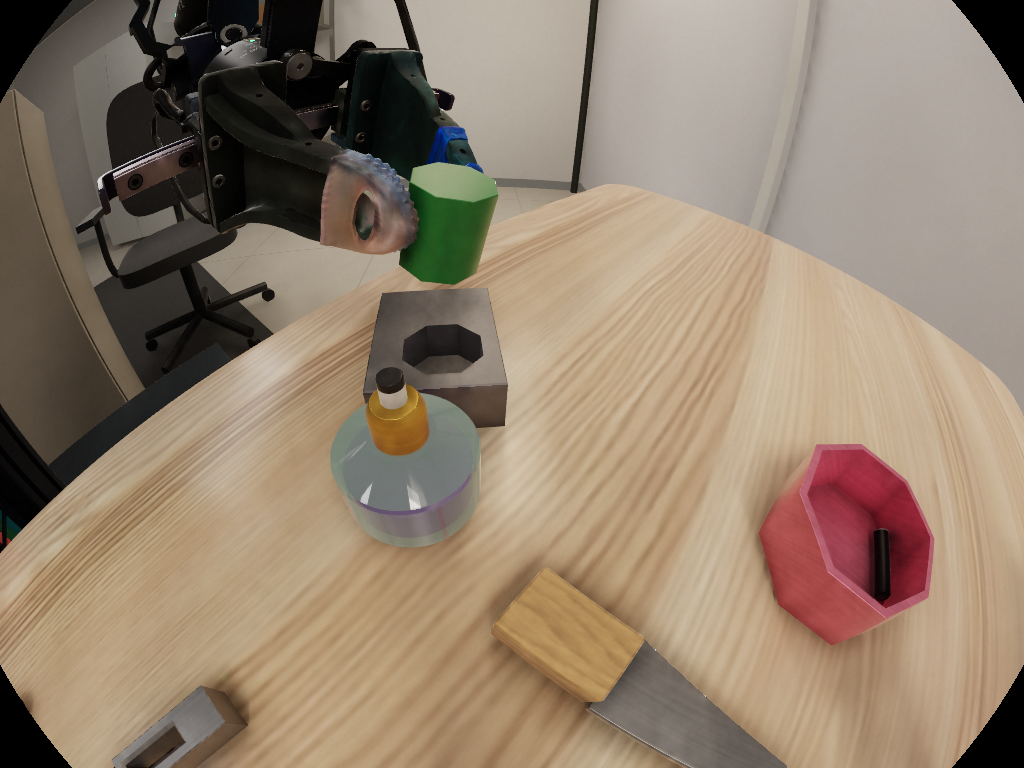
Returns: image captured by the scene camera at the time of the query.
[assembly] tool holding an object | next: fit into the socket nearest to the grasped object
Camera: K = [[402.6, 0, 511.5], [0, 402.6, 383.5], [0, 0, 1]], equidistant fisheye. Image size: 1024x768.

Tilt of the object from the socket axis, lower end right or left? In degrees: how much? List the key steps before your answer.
Lower end at x=438, y=259
20 mm back along its center line: x=449, y=204
If it were straight, that would be at x=436, y=199
The difference has a component of 12.5 px right
At about 3.48 px/mm, that's 12.5 / 3.48 = 3.6 mm
Its upper end leans asin(3.6 / 20) = 10° that way, so its lower end points left
Final answer: Left, 10°

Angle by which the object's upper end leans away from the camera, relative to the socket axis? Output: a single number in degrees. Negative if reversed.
-11

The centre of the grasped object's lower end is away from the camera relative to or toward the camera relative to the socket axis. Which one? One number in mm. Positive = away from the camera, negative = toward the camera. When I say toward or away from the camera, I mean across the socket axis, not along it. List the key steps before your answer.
Lower end at x=438, y=259, socket at x=442, y=347
Gap along the axis ≈ 35.0 mm
Pushed straight in, it lands at x=442, y=347
Its miss has a component of 0.3 px toward the camera
Scale that way ≈ 1.68 px/mm
Offset = 0.3 / 1.68 = 0.2 mm
Final answer: -0.2
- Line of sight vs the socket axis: 52°
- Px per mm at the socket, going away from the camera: 1.7
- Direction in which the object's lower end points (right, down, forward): [-0.27, 0.59, 0.76]
